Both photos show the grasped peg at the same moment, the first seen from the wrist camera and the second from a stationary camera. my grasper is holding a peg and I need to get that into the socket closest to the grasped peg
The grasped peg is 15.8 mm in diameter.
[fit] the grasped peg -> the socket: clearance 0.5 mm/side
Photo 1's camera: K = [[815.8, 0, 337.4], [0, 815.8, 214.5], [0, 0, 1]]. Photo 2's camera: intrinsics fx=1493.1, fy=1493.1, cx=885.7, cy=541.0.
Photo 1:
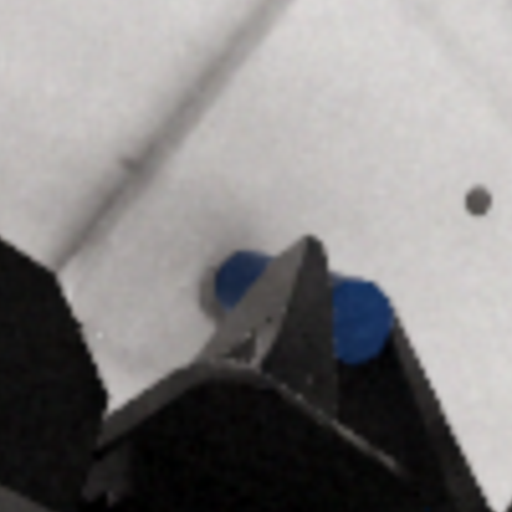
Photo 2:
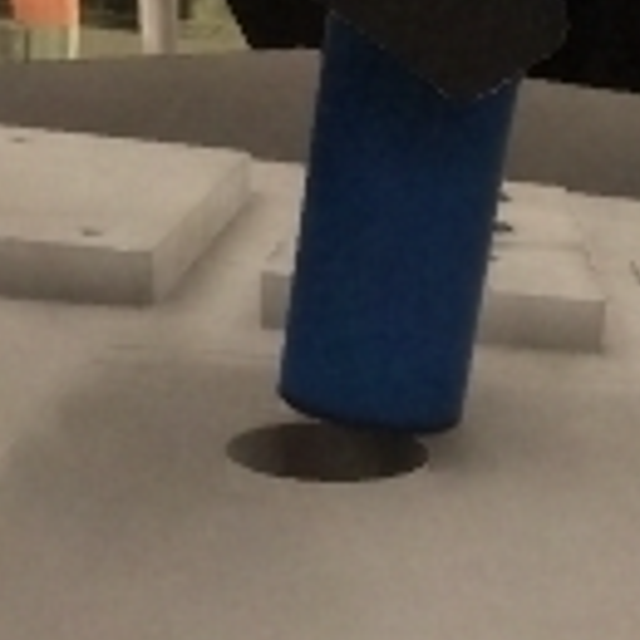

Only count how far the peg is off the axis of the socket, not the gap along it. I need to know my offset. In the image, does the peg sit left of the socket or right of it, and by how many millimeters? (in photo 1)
Right of it, 1.7 mm
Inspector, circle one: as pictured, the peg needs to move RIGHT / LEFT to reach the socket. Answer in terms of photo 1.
Left
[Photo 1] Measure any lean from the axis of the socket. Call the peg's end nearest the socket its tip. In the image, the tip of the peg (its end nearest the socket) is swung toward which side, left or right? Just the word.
left
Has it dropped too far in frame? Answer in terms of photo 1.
No
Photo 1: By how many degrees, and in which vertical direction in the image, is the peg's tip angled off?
6° down
